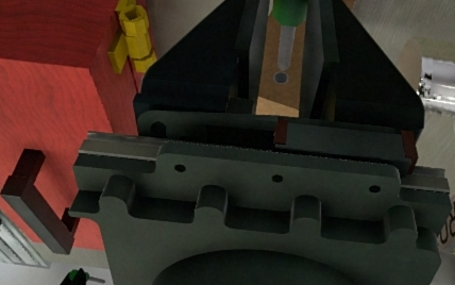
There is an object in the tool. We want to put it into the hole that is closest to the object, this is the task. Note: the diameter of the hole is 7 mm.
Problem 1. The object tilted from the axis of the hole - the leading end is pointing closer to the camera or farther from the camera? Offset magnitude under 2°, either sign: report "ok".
farther
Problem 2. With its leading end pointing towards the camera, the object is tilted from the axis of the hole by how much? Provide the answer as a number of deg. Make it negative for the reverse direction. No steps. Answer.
-10.2
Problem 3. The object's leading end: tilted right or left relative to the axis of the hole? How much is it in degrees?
0.0°
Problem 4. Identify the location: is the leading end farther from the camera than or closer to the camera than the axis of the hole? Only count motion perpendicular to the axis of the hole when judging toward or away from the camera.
closer
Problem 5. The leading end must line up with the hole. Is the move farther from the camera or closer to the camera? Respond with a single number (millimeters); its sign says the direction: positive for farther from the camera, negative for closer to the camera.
6.6
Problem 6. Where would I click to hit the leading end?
x=283, y=68
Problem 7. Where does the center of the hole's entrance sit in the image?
x=281, y=77
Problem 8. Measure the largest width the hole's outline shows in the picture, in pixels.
14
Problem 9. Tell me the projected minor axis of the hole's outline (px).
11
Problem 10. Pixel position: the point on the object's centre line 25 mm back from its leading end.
x=286, y=41
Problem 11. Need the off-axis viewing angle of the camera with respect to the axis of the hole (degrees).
36.8
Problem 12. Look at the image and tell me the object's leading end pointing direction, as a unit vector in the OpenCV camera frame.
[-0.04, 0.48, 0.87]
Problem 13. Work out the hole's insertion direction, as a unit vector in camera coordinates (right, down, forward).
[-0.06, 0.63, 0.77]
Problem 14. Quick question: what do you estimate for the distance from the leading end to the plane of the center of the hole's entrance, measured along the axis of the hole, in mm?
16.9
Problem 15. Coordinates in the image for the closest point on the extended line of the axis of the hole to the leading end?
x=283, y=57
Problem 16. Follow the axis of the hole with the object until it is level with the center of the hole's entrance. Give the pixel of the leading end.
x=280, y=88
